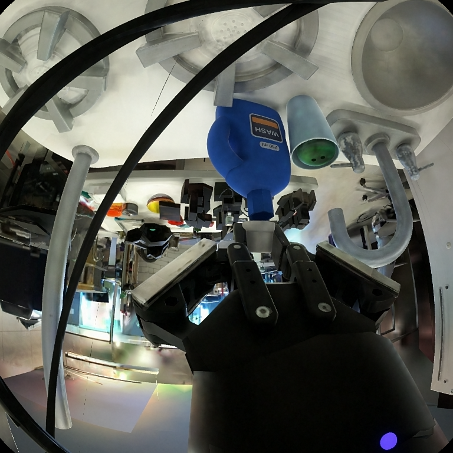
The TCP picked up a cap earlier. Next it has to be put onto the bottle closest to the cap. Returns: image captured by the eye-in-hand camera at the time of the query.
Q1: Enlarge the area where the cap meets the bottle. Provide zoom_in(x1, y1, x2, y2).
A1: zoom_in(200, 190, 300, 290)
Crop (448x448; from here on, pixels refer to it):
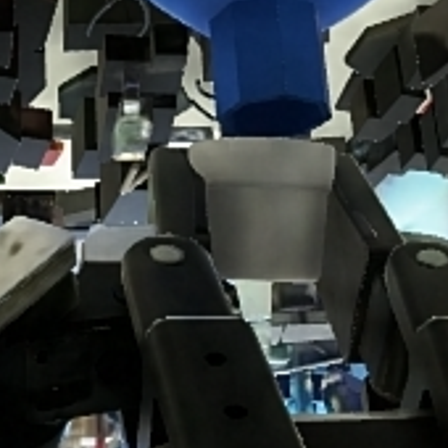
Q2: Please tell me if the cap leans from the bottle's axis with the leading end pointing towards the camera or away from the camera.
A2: Towards
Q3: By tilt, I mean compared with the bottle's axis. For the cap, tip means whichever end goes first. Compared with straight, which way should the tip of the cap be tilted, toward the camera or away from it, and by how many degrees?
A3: Away from the camera, 13°
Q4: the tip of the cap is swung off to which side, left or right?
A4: right
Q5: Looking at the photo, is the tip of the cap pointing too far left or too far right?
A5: It's pointing too far right.
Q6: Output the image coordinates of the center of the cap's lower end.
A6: (261, 147)
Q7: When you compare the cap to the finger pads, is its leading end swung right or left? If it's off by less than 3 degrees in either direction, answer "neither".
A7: neither
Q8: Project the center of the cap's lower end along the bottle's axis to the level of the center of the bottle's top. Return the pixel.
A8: (260, 128)
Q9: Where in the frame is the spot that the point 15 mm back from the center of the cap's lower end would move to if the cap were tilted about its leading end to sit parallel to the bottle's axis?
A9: (268, 230)
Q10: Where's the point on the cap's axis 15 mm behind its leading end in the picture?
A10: (259, 234)
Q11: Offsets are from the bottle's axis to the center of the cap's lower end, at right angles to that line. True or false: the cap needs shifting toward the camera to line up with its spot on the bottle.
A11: True
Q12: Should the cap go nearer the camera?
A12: Yes
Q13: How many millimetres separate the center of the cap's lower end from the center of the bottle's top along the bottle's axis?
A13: 3.4 mm
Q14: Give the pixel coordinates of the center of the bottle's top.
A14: (274, 118)
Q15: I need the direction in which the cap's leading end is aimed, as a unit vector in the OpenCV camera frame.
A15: [0.04, -0.99, 0.11]
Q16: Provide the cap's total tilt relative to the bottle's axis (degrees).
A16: 14
